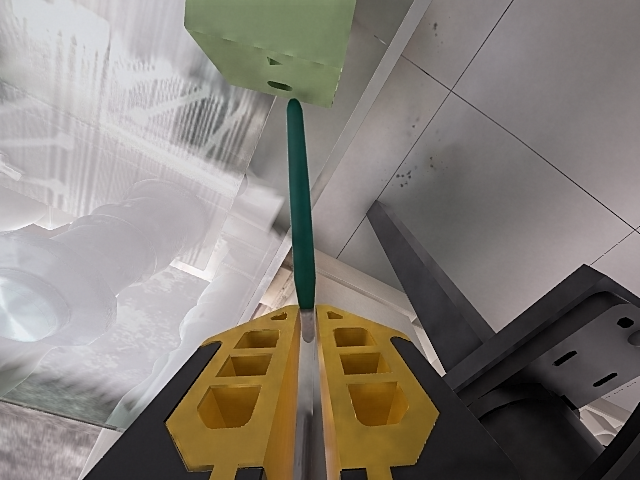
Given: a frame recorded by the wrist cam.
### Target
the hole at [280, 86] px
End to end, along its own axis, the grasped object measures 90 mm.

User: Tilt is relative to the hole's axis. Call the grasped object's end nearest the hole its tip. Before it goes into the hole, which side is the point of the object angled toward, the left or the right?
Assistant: It's angled toward the left.
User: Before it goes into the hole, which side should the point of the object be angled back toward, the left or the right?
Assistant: It should be angled back toward the right.
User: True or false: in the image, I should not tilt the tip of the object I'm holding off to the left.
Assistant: True
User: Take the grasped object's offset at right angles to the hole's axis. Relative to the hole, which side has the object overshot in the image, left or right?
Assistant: Right
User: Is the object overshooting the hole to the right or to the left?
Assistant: right
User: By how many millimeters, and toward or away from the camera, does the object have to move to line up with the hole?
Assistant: 2.8 mm toward the camera.
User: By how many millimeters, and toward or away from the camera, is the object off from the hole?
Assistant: 2.8 mm away from the camera.
